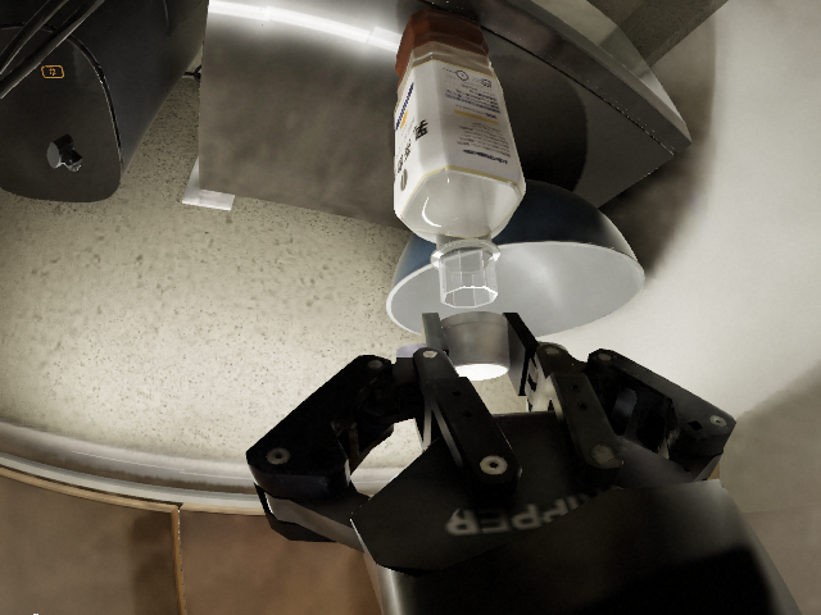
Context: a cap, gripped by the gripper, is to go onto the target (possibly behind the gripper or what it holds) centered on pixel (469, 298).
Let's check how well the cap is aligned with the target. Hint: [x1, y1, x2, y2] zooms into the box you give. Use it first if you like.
[380, 250, 520, 390]
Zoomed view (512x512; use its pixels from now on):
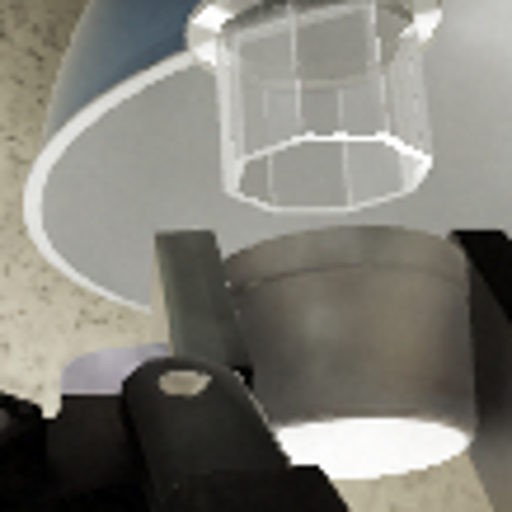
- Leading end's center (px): (336, 276)
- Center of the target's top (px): (327, 177)
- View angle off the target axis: 68 degrees
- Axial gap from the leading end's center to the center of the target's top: 13 mm
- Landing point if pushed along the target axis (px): (328, 176)
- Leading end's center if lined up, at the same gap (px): (334, 277)
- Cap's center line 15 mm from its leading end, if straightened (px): (344, 399)
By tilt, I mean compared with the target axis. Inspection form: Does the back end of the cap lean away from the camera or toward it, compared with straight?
The back end leans 4° toward the camera.
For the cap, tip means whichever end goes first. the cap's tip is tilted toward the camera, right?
no
